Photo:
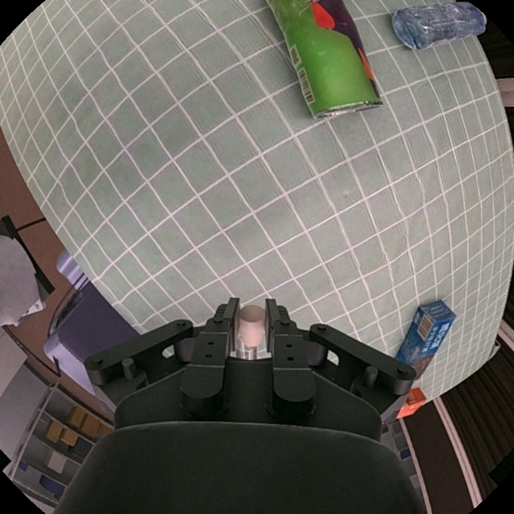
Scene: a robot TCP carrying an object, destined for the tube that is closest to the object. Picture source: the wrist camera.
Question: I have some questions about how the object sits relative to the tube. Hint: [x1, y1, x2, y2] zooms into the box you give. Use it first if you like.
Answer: [200, 280, 300, 380]
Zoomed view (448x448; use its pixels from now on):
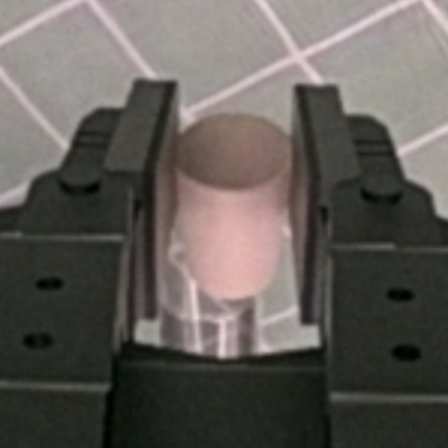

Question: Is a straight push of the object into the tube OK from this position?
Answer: No. Move the object 0.43 cm left and 0.18 cm away from the camera. Then slide it straight in.
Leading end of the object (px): (231, 267)
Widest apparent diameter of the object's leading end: 91 px
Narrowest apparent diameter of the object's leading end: 66 px
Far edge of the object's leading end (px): (231, 235)
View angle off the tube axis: 41°
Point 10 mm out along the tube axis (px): (206, 238)
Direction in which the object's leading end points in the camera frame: [-0.03, 0.88, 0.47]
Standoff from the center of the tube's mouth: 0.45 cm
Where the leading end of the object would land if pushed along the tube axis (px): (232, 283)
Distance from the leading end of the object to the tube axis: 0.46 cm
